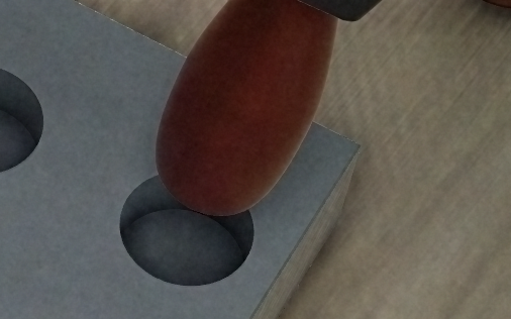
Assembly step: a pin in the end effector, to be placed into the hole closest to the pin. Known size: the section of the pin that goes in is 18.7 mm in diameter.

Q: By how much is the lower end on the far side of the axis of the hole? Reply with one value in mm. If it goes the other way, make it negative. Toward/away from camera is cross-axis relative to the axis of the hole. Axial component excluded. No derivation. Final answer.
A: -0.4

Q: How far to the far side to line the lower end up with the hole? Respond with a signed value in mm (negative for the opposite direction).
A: 0.4

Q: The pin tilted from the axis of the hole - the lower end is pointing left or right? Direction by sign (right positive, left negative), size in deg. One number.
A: -7.5

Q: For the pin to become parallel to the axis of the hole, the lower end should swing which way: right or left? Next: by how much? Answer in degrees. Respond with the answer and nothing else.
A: 7.5° right

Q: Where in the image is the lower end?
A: (211, 166)

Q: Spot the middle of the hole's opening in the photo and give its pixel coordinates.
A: (186, 227)

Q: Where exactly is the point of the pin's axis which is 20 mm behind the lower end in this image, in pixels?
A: (249, 90)

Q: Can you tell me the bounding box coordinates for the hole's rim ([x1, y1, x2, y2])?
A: [119, 170, 253, 286]

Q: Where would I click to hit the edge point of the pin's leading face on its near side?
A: (200, 216)

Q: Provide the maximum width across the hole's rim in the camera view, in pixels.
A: 135

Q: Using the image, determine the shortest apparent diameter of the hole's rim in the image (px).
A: 113

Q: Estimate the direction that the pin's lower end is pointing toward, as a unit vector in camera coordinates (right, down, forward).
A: [-0.18, 0.46, 0.87]

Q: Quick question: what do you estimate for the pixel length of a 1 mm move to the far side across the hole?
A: 5.9

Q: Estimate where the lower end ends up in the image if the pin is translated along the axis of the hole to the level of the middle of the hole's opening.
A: (197, 232)

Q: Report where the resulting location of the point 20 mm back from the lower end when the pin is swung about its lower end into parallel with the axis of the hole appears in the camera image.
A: (230, 84)

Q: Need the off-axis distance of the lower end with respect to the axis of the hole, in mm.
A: 1.6
